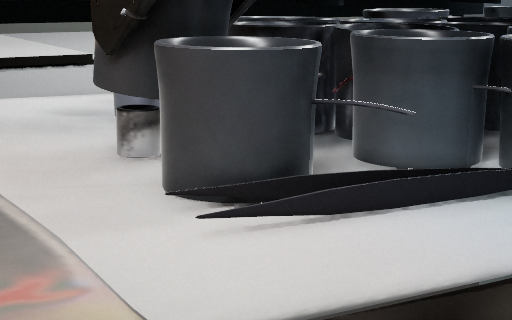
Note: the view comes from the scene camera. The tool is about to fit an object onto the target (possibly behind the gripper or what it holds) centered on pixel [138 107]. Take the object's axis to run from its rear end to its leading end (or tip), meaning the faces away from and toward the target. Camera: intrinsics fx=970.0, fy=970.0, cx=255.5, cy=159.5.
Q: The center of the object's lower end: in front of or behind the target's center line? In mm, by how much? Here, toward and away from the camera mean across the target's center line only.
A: Hard to tell from this view: somewhere between 4.0 mm behind and 17.0 mm behind. I'd look again from closer, or from another side.

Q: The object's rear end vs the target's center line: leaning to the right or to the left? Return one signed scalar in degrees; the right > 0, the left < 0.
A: 5

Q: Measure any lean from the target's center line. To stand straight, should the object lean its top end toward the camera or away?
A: away

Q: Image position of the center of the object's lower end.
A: (156, 87)

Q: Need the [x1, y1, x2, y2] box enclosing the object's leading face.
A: [92, 75, 219, 100]

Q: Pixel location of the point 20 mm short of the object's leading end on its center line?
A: (161, 39)

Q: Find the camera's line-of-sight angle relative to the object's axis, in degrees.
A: 80

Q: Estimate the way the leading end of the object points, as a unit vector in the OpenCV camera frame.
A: [-0.11, 0.96, 0.24]

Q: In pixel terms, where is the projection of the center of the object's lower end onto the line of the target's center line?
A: (138, 89)

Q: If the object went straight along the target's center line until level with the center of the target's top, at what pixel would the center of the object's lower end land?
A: (157, 104)

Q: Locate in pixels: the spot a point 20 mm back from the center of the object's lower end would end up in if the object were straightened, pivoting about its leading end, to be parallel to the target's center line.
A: (156, 38)

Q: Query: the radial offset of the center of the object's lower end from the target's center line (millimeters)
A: 10.9
